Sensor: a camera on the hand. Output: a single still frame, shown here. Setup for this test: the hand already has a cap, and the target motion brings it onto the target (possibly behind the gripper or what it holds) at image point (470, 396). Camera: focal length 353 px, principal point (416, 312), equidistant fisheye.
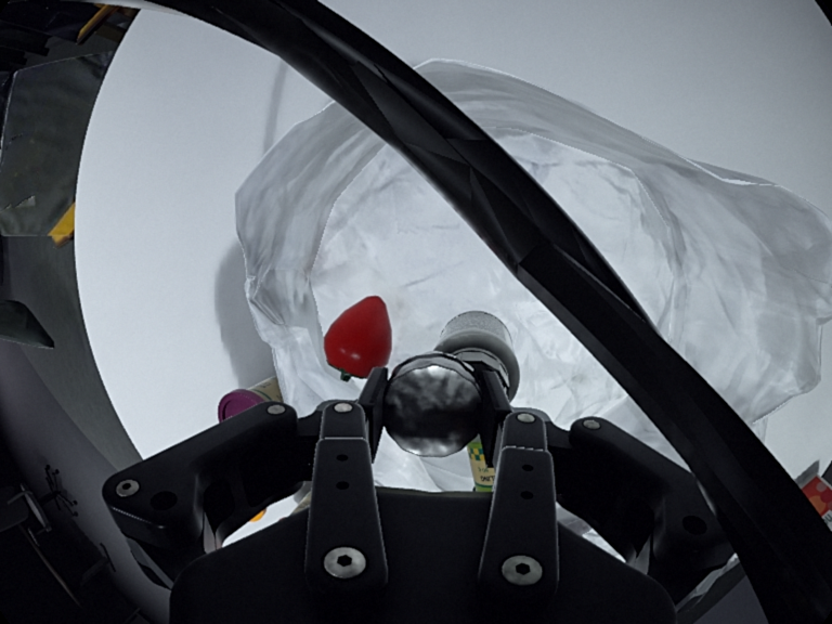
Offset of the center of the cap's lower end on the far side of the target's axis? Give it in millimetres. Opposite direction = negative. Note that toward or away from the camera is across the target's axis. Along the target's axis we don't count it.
-0.1
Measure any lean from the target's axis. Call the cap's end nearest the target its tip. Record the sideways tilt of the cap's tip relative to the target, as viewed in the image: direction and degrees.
Left, 7°
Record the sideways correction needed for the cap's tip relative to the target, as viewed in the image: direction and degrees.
Right, 7°
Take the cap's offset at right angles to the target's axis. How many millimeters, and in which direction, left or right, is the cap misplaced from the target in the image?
14.9 mm, left
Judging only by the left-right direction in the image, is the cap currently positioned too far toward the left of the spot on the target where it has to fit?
Yes
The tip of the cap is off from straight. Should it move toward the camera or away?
toward
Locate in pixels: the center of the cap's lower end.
(433, 398)
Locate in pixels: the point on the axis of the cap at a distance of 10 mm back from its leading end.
(432, 408)
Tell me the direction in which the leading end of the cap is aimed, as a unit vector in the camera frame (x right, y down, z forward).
[0.07, -0.16, 0.99]
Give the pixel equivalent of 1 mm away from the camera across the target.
2.1
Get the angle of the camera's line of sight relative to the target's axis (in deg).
24°
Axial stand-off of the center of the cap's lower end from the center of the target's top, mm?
9.6 mm
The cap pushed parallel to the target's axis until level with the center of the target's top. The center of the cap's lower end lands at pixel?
(436, 389)
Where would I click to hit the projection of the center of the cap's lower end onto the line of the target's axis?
(469, 406)
